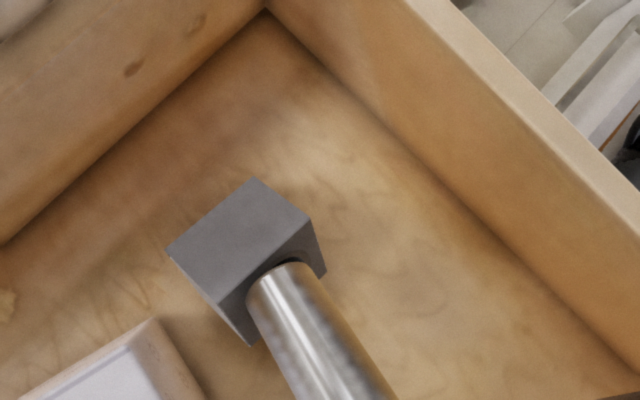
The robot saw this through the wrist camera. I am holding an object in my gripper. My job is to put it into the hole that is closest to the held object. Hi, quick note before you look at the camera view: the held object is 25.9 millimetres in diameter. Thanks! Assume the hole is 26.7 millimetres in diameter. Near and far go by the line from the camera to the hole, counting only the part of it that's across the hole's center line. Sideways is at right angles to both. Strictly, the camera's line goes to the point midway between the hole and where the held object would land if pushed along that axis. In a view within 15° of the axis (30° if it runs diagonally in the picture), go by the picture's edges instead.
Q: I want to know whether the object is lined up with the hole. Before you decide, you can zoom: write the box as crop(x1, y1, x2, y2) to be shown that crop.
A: crop(190, 160, 430, 400)
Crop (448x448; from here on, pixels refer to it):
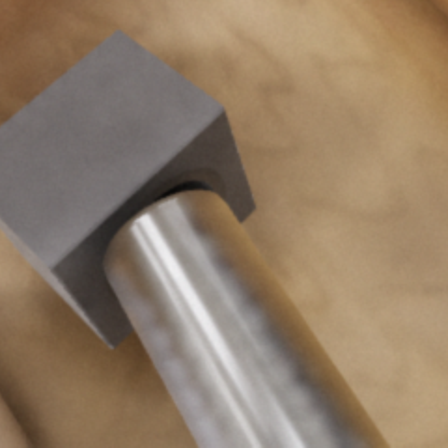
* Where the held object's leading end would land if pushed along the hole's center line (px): [141, 213]
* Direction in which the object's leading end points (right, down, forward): [-0.51, -0.67, 0.54]
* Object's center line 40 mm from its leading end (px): [275, 417]
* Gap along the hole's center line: 6.1 mm
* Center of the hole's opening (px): [167, 235]
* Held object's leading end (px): [162, 232]
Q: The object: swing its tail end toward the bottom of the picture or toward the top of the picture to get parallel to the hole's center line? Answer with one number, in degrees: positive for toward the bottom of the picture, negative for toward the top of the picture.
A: -15.0
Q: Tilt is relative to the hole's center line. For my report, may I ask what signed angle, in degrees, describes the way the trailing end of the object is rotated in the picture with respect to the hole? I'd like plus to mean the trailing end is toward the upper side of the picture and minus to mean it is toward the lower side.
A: -15.0°
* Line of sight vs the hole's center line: 60.5 degrees
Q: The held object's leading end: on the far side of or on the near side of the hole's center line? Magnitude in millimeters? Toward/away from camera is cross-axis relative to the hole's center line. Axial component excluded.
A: Near side, 13.2 mm
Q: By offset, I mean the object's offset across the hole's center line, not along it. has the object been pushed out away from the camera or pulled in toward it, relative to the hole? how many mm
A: pulled in toward the camera, 13.2 mm
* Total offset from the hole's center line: 13.2 mm
